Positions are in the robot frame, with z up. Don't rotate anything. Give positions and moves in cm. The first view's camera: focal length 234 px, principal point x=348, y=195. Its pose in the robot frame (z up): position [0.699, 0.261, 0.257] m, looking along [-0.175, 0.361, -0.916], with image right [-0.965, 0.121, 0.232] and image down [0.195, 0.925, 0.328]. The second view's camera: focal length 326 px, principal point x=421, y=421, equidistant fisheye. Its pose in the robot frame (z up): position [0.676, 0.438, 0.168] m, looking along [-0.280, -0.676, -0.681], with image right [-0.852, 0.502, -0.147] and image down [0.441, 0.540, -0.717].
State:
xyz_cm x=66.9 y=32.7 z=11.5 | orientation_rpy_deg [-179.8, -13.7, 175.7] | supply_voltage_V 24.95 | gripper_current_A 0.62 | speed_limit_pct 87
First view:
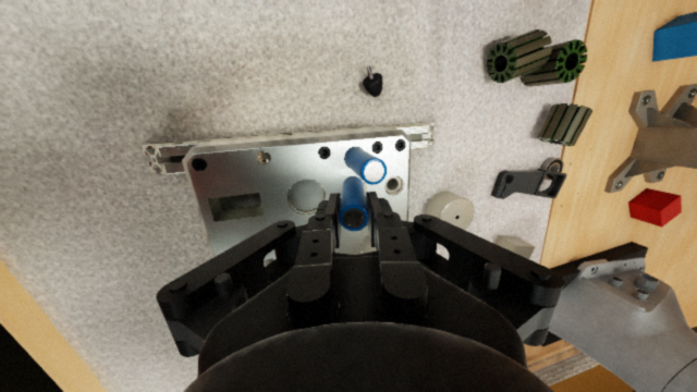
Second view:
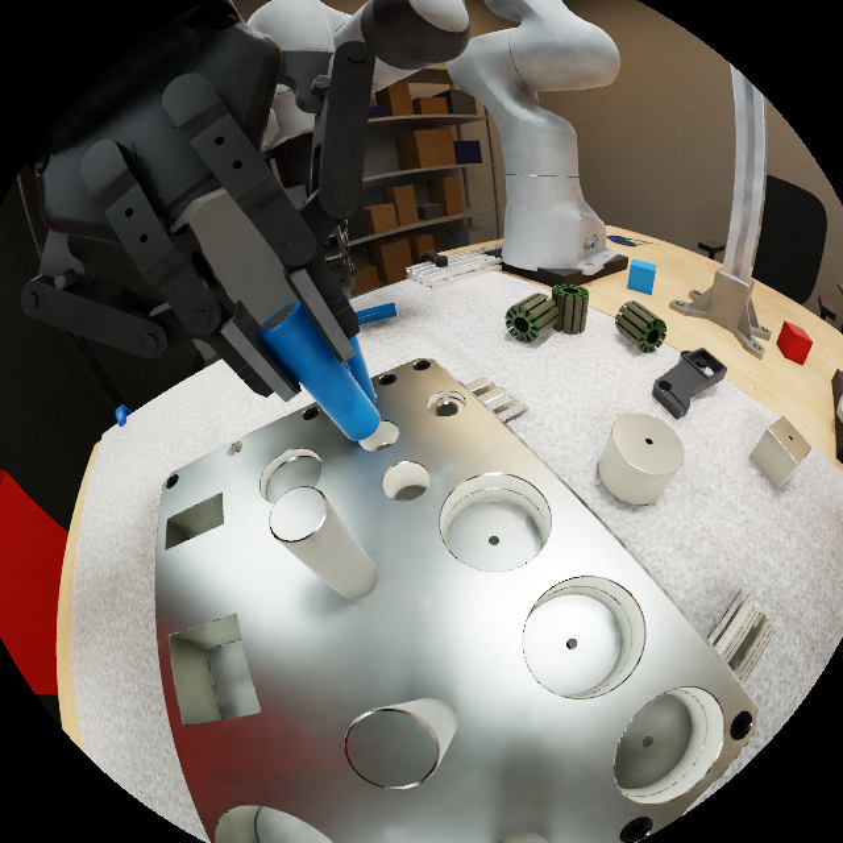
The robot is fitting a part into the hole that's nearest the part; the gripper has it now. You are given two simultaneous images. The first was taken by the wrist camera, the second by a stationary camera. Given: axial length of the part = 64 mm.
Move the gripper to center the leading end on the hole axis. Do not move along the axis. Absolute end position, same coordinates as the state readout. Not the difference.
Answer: x=66.5 y=33.4 z=11.5
